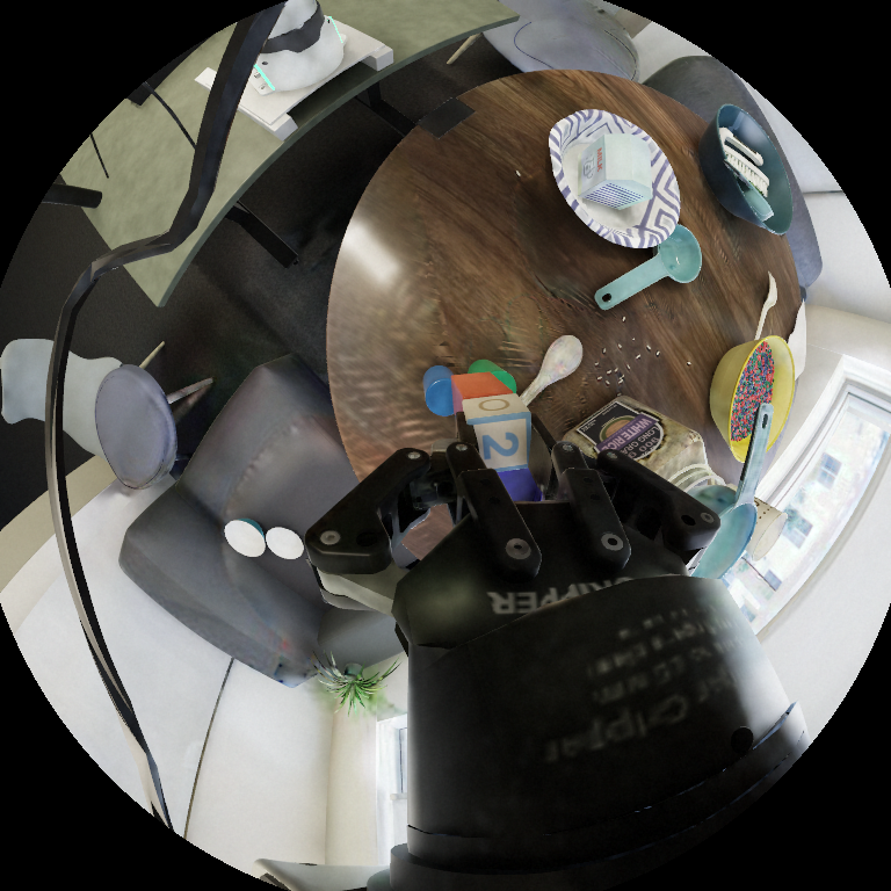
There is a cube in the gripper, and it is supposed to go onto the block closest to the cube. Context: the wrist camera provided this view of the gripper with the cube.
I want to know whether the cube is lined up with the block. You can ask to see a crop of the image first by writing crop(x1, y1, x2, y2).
crop(430, 370, 550, 490)
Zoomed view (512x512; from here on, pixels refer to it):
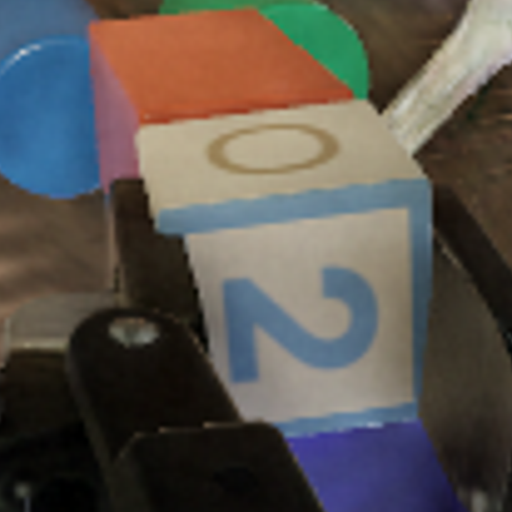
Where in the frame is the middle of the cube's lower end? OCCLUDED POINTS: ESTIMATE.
(263, 220)
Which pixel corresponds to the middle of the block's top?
(253, 205)
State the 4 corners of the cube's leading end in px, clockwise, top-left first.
(134, 124), (370, 96), (380, 310), (159, 339)
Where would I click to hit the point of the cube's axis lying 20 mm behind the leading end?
(288, 283)
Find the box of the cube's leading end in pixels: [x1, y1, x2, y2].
[134, 96, 380, 339]
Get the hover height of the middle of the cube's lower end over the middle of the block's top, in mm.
5.4
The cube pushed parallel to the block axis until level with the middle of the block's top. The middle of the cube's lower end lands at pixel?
(253, 207)
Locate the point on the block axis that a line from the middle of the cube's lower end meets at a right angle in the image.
(263, 218)
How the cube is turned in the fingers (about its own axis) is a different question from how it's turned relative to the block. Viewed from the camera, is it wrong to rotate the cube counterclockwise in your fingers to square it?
Yes
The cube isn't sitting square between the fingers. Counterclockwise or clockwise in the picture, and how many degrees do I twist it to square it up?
Clockwise, 9°
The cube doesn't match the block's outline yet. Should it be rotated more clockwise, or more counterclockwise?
It should be rotated more clockwise.
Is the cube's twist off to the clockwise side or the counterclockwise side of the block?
counterclockwise
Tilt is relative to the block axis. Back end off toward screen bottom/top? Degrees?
Toward screen bottom, 2°
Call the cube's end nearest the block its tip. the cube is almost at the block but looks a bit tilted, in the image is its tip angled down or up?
its tip is angled up.
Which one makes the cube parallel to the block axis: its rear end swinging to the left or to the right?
Right
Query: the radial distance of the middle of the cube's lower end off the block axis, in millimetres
0.3
